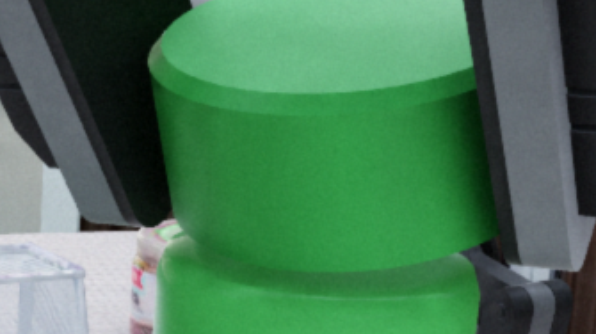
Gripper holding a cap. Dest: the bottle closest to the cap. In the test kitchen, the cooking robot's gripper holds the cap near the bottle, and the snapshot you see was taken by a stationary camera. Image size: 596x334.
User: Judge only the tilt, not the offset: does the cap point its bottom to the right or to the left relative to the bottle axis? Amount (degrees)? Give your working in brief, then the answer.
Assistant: Bottom at (361, 180)
10 mm back along its center line: (353, 93)
If it were straight, that would be at (370, 88)
The difference has a component of 16.6 px to the left
At about 9.63 px/mm, that's 16.6 / 9.63 = 1.7 mm
Its top leans asin(1.7 / 10) = 10° that way, so its bottom points to the right
Answer: 10° right

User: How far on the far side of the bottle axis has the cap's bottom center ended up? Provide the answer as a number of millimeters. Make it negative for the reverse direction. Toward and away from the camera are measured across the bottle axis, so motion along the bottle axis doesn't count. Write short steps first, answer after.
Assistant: Bottom at (361, 180), bottle at (322, 255)
Gap along the axis ≈ 7.8 mm
Pushed straight on, it lands at (354, 251)
Its miss has a component of 7.5 px further from the camera
Scale that way ≈ 2.4 px/mm
Offset = 7.5 / 2.4 = 3.1 mm
Answer: 3.1

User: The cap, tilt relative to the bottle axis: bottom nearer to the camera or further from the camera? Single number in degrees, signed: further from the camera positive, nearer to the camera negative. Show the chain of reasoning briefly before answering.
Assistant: If it were straight, the cap would be seen about 78° from end-on
It's seen about 65° from end-on
Its top leans 78 - 65 = 13° nearer to the camera, so its bottom points further from the camera
Answer: 13

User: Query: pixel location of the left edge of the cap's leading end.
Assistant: (173, 192)

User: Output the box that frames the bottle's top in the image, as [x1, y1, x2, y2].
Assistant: [163, 217, 476, 302]

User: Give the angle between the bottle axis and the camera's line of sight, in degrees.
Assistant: 75

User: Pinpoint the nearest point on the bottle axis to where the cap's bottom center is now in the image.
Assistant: (329, 183)
